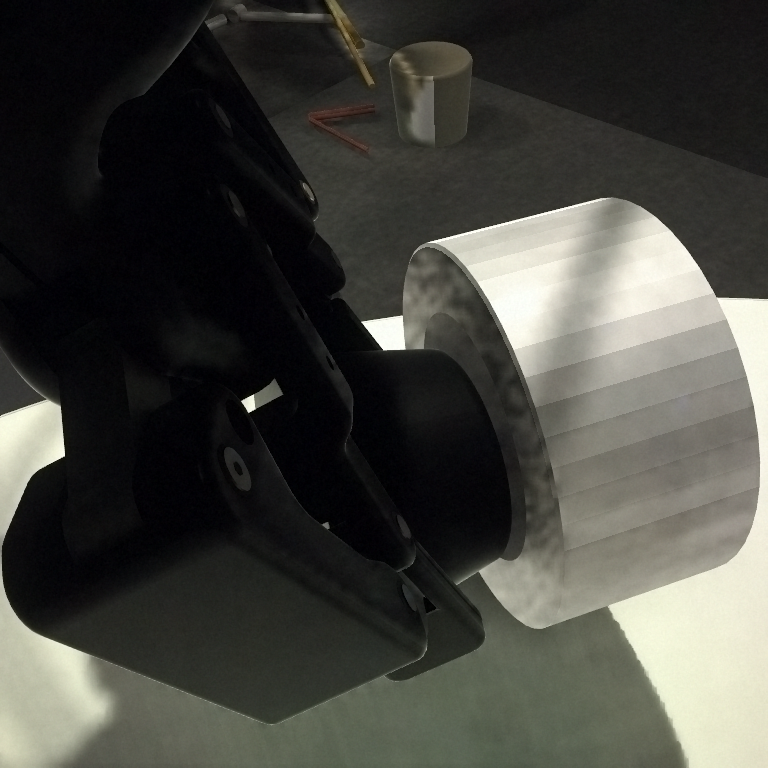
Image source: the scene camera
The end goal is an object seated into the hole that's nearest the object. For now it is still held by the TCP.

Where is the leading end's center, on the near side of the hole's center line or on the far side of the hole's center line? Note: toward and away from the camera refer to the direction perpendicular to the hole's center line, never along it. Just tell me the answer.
Near side
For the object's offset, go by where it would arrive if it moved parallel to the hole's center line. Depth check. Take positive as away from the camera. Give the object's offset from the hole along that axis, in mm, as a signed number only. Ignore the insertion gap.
-7.6
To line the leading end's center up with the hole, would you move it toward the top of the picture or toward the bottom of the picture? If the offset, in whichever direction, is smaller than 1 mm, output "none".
Up
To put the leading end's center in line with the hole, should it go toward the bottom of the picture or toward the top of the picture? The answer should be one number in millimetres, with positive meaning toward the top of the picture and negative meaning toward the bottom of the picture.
3.0
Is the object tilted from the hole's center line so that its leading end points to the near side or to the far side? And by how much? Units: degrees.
3° to the far side
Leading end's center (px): [463, 453]
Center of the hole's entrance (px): [470, 436]
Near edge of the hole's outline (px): [508, 424]
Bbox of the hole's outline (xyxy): [423, 312, 526, 560]
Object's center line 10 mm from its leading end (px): [420, 466]
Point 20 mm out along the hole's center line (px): [386, 461]
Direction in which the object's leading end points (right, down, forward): [0.93, -0.26, 0.26]
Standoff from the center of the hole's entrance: 4.7 mm
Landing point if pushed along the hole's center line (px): [483, 447]
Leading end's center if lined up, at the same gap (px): [450, 442]
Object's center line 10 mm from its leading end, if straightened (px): [420, 466]
